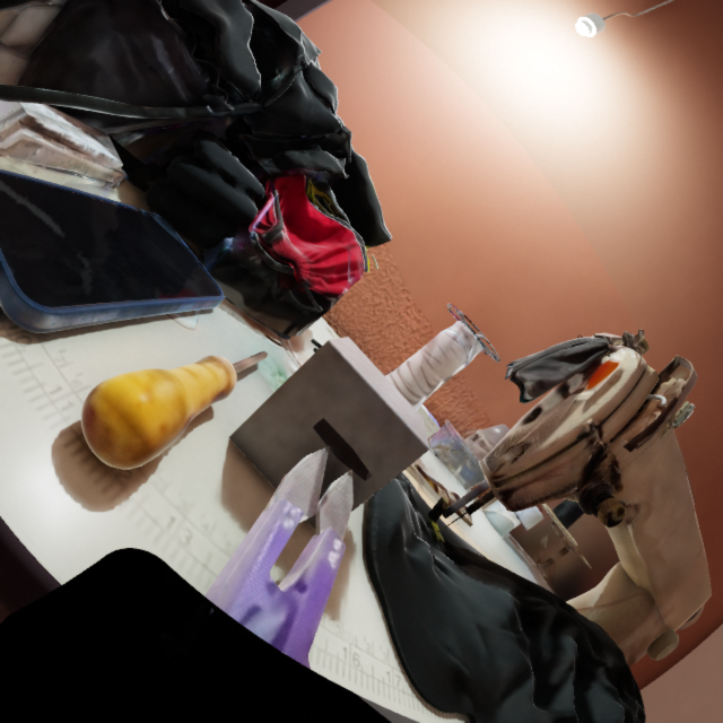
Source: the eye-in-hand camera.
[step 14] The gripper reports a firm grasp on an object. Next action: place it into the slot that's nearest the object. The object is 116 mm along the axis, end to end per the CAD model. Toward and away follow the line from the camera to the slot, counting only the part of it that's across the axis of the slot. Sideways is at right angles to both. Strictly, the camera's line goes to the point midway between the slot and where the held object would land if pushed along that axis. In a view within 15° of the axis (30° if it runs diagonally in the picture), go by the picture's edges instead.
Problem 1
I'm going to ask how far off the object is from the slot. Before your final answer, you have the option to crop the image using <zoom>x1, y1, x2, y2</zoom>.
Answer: <zoom>130, 310, 480, 660</zoom>
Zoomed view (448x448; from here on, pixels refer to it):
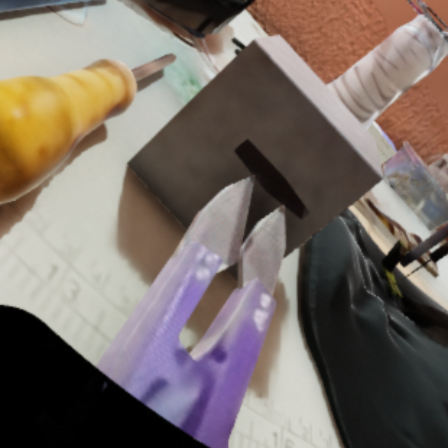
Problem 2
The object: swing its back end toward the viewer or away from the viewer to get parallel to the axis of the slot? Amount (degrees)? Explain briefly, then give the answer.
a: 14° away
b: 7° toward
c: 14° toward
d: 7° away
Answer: If it were straight, the object would be seen about 22° from end-on
It's seen about 36° from end-on
Its back end leans 36 - 22 = 14° away from the viewer, so its leading end points toward the viewer
Answer: c
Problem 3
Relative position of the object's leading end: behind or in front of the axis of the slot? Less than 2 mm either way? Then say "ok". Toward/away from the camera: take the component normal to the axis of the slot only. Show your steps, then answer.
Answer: Leading end at (268, 190), slot at (272, 181)
Gap along the axis ≈ 9.0 mm
Pushed straight in, it lands at (273, 180)
Its miss has a component of 1.0 px toward the viewer
Scale that way ≈ 3.03 px/mm
Offset = 1.0 / 3.03 = 0.3 mm
Answer: ok
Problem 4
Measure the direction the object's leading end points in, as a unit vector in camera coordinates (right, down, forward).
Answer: [0.21, -0.30, 0.93]
